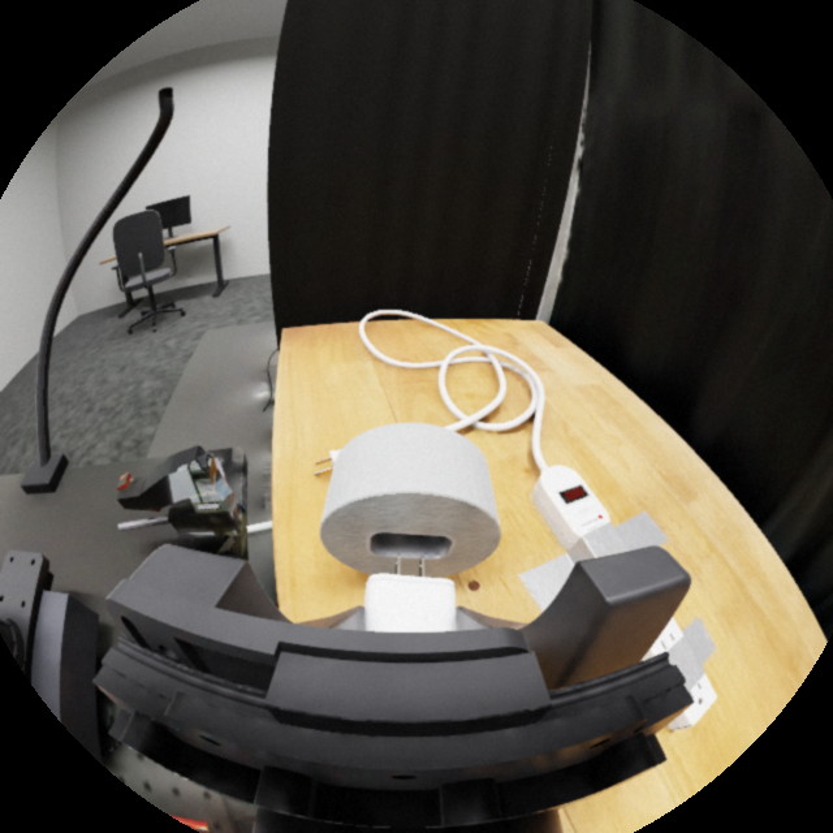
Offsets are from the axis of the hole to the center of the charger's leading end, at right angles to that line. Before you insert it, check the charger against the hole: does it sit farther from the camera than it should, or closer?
Closer
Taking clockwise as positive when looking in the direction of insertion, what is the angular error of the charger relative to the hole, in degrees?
8°
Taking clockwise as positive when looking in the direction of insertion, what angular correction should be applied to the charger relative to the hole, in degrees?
-8°
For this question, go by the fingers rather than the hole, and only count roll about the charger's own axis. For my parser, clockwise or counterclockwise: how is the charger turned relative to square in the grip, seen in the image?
clockwise
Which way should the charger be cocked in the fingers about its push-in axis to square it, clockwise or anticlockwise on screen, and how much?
anticlockwise, 13°
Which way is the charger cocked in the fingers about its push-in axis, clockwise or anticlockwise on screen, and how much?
clockwise, 13°
